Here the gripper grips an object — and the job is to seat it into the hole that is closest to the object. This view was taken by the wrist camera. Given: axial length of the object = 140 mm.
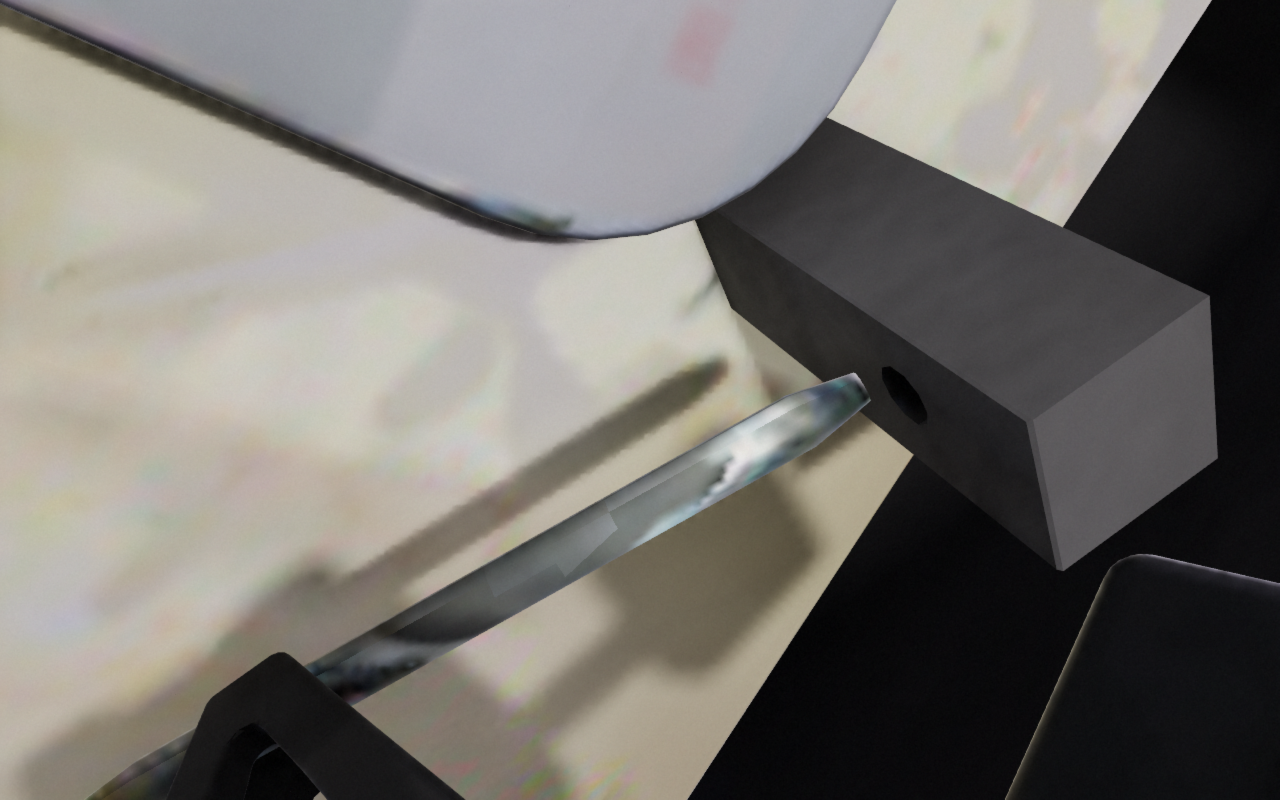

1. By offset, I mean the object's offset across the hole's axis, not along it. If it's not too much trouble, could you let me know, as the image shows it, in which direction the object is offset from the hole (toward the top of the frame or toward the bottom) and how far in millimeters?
Toward the top of the frame, 5 mm

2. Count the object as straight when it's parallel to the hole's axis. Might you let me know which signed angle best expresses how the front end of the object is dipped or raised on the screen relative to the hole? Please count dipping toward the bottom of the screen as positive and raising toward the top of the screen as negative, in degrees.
+5°

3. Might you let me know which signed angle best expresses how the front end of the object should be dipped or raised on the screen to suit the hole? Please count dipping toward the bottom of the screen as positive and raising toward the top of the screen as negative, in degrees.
-5°

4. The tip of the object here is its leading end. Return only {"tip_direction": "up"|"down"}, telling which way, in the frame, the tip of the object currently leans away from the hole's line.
{"tip_direction": "down"}

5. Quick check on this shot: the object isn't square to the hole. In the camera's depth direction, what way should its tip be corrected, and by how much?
Away from the camera, 10°

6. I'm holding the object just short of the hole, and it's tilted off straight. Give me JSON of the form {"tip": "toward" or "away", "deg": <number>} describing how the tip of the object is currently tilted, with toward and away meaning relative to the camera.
{"tip": "toward", "deg": 10}

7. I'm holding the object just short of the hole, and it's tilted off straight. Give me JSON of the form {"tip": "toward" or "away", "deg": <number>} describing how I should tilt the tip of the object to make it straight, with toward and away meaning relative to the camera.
{"tip": "away", "deg": 10}
